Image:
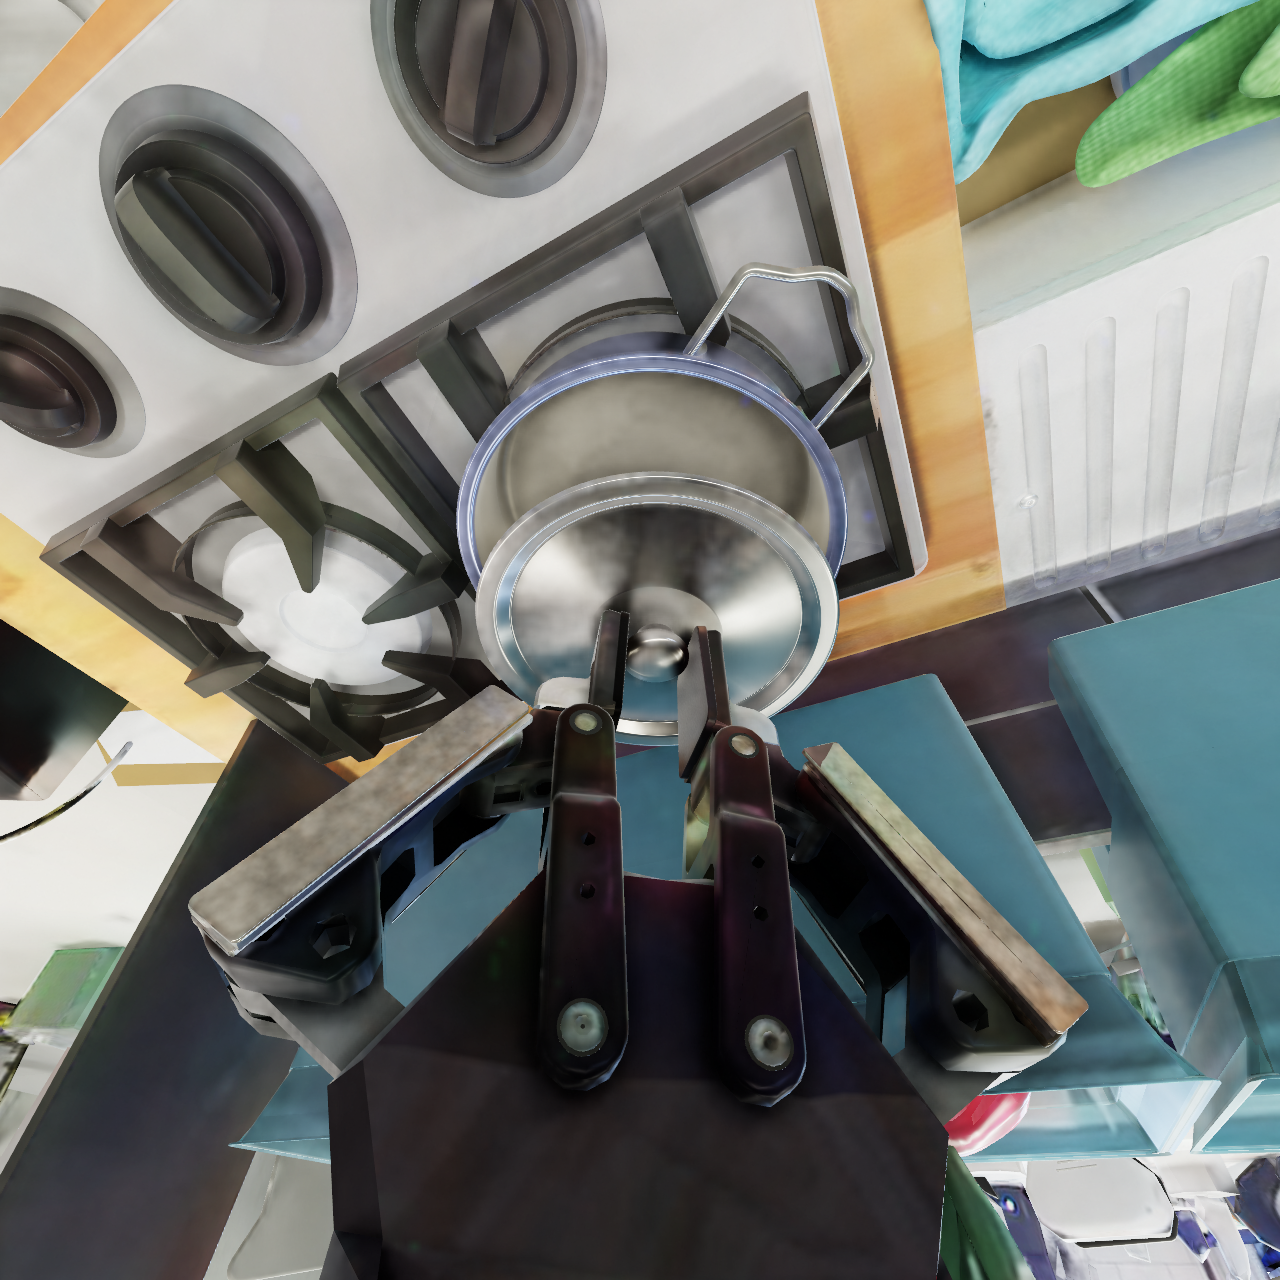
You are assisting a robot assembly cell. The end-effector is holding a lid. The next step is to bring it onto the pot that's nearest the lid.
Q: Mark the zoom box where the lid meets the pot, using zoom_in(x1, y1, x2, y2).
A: zoom_in(230, 100, 930, 800)
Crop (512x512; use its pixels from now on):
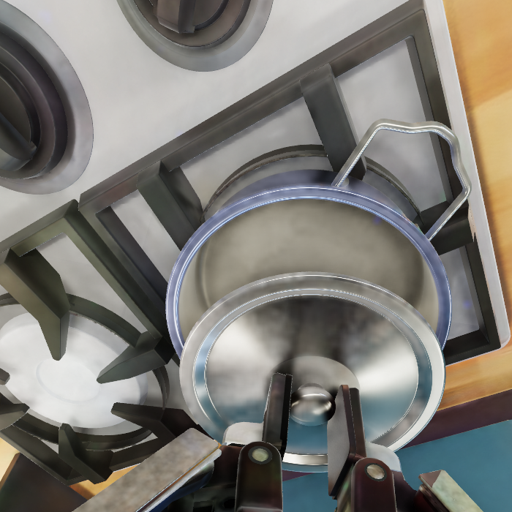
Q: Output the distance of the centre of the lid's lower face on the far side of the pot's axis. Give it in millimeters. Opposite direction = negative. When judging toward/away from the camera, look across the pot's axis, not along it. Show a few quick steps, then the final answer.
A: Leading end at (311,386), pot at (307,333)
Gap along the axis ≈ 0.8 mm
Pushed straight on, it lands at (311,384)
Its miss has a component of 50.7 px away from the camera
Scale that way ≈ 2.12 px/mm
Offset = 50.7 / 2.12 = 23.9 mm
Final answer: 23.9
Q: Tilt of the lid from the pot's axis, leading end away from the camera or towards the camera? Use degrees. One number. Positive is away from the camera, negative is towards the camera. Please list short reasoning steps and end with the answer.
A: If it were straight, the lid would be seen about 42° from end-on
It's seen about 42° from end-on
Its tail end leans 42 - 42 = 0°
Final answer: 0
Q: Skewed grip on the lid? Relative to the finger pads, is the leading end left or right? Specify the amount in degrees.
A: 0°
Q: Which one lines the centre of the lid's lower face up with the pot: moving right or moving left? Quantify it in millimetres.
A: Left, 2.0 mm
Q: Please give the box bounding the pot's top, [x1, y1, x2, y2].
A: [165, 187, 452, 429]
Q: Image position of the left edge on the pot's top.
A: (166,330)
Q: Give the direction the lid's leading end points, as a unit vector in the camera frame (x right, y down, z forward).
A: [0.03, -0.69, 0.73]
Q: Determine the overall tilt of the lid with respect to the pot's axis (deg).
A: 0°
